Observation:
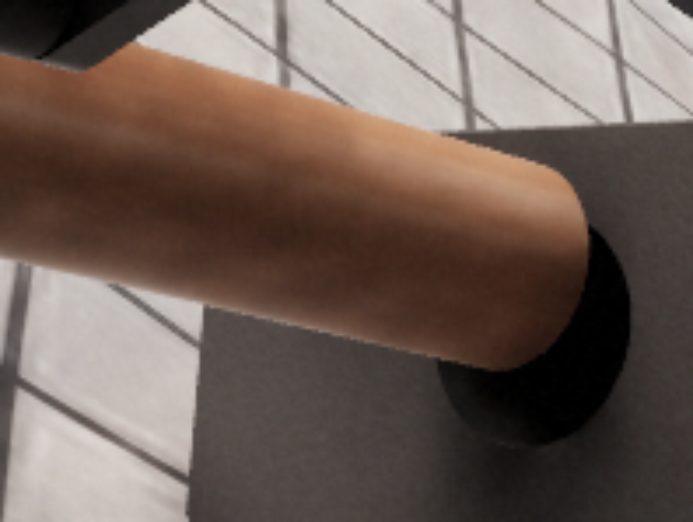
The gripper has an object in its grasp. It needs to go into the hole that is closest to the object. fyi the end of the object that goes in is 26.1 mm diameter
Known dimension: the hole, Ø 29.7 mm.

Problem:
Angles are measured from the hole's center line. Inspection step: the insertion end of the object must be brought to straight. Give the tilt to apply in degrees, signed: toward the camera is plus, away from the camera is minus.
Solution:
-11°
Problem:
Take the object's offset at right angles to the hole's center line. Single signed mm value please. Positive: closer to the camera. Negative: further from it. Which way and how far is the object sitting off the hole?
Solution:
-2
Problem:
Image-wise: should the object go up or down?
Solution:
Down
